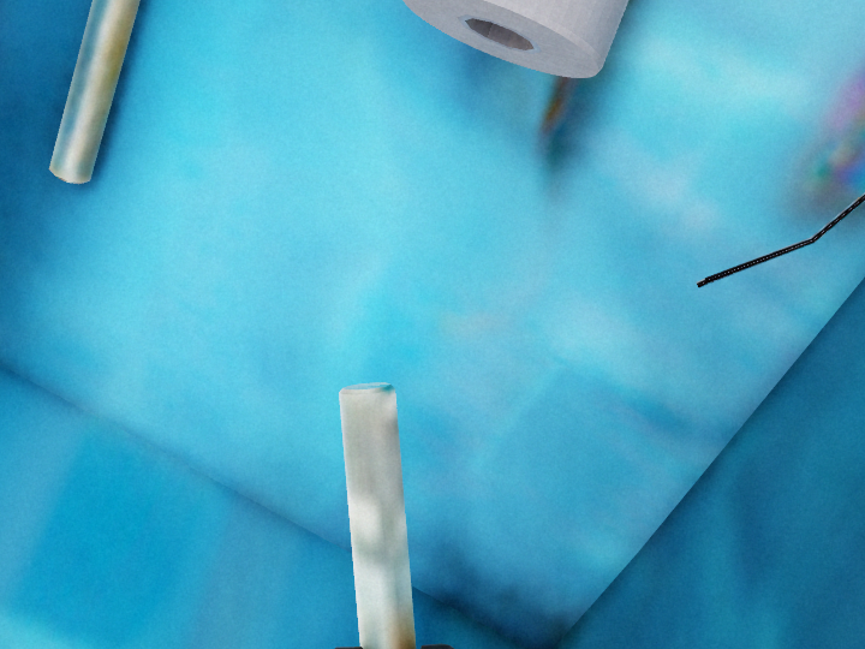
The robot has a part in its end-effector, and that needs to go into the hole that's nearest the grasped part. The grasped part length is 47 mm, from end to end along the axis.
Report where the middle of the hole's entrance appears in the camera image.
x=499, y=34
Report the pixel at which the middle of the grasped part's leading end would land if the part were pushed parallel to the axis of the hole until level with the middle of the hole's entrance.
x=498, y=47
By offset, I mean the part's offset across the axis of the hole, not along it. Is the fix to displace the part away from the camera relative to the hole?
No
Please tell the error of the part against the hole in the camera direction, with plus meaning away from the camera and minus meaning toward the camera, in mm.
+5.0 mm
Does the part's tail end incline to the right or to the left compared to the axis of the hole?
right
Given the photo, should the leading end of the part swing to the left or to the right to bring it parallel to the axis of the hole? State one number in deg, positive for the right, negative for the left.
26
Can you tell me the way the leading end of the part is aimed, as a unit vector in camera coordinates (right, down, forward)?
[-0.08, -0.99, -0.08]
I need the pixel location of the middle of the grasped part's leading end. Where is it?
x=366, y=386
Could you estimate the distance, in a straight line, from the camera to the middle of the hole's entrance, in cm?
9.8 cm
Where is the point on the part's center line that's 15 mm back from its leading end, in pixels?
x=379, y=546
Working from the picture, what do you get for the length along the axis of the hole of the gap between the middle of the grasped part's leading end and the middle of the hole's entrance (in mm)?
33.0 mm
